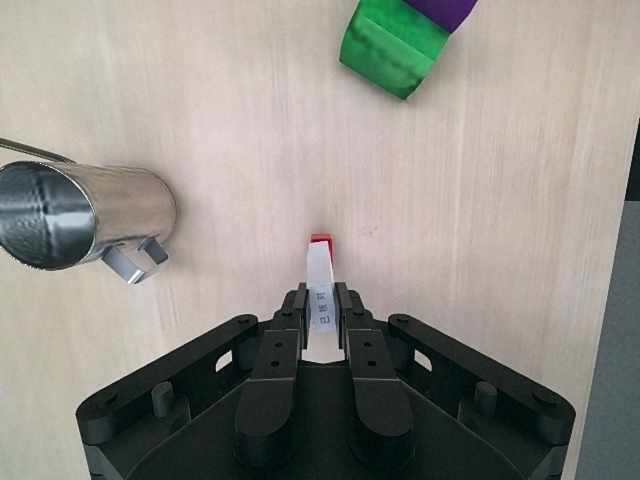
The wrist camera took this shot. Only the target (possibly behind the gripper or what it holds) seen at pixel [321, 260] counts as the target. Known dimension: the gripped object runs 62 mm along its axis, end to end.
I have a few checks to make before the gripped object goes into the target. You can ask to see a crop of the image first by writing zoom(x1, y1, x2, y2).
zoom(240, 210, 360, 330)
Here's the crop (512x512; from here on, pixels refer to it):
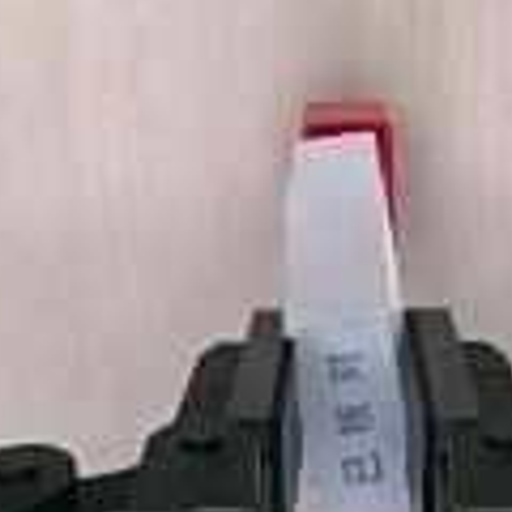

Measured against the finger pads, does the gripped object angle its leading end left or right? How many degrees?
left, 1°
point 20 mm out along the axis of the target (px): (351, 245)

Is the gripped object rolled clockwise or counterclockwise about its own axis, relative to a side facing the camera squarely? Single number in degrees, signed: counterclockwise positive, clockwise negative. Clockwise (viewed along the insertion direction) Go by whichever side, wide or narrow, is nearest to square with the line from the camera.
7
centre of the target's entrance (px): (349, 214)
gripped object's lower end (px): (348, 218)

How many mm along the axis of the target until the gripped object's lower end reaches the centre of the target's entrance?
Hard to tell at this size: roughly 0 to 10 mm. A closer look would help.

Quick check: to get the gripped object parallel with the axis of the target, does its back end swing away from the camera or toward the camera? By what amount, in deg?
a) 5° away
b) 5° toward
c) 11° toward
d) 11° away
c

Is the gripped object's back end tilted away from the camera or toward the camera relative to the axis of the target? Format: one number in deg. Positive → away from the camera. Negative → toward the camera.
11

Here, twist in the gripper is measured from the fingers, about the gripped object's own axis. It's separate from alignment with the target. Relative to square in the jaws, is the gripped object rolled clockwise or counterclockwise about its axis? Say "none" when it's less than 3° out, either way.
counterclockwise
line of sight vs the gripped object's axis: 27°
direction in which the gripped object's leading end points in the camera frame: [-0.01, -0.38, 0.92]
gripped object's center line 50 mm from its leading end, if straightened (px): (354, 314)
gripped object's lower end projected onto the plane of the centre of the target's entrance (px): (347, 212)
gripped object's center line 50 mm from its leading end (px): (352, 373)

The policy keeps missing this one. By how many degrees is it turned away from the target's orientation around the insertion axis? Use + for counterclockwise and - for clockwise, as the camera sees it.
8°

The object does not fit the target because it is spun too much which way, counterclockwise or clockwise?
counterclockwise
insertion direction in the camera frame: [-0.01, -0.20, 0.98]
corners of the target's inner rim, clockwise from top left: (306, 127), (388, 125), (390, 299), (311, 301)
